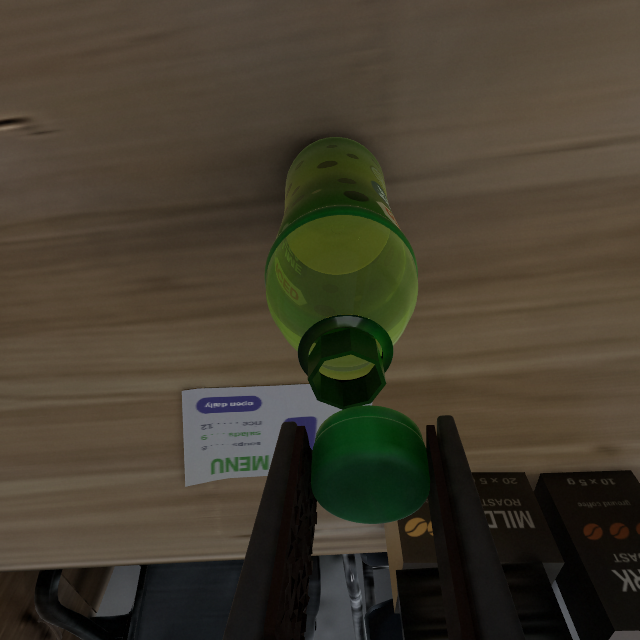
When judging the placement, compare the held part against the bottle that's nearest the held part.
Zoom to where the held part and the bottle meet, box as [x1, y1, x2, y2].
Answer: [270, 310, 490, 530]
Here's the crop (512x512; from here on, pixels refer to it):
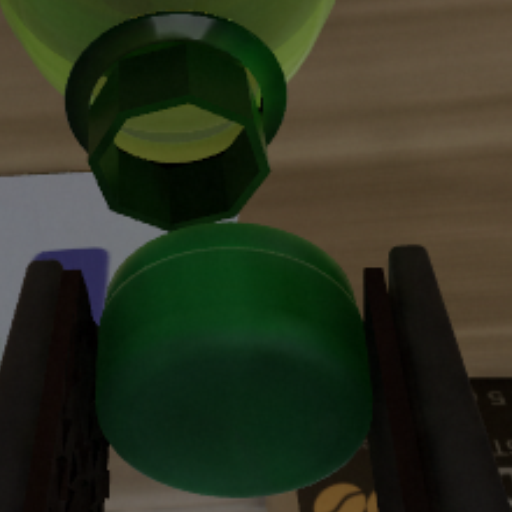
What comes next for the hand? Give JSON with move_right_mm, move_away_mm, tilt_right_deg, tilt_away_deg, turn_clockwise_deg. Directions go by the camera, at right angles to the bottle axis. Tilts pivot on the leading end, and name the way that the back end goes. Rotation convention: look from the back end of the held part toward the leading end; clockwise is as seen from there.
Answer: {"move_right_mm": -4.7, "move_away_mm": -2.0, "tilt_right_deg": 3, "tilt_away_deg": 0, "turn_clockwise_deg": 0}
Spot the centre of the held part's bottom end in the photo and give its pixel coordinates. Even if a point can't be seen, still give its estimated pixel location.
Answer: (229, 311)
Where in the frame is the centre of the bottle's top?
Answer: (179, 167)
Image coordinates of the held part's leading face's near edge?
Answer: (223, 221)
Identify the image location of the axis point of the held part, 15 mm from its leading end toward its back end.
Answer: (233, 424)
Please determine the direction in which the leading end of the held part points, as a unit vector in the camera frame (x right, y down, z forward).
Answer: [0.06, -0.56, 0.82]
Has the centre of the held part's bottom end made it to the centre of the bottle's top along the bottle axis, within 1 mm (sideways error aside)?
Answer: No
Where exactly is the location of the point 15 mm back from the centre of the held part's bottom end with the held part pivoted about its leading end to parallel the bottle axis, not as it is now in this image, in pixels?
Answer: (240, 424)
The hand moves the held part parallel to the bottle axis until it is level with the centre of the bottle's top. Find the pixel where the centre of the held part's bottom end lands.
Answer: (214, 175)
